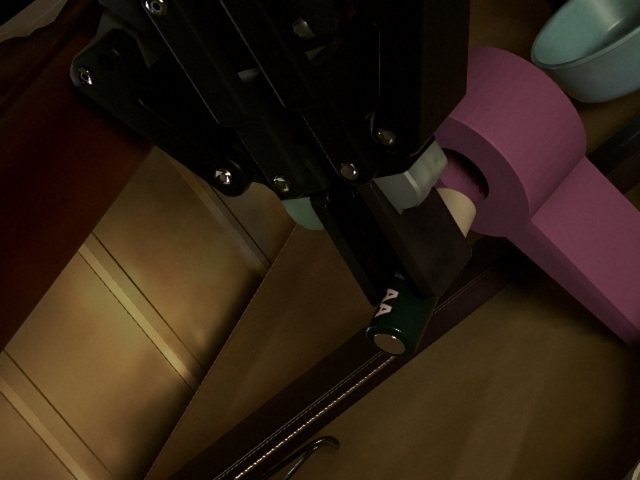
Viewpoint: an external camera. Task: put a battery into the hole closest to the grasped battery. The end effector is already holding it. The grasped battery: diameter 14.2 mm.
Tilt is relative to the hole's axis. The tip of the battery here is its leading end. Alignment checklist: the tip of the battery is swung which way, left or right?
left

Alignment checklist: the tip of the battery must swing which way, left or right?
right

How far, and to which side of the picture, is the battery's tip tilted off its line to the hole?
14° to the left

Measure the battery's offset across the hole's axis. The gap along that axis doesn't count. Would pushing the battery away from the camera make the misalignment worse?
No

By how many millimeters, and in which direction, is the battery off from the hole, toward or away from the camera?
3.4 mm toward the camera

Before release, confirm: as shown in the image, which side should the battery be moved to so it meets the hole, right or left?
Left
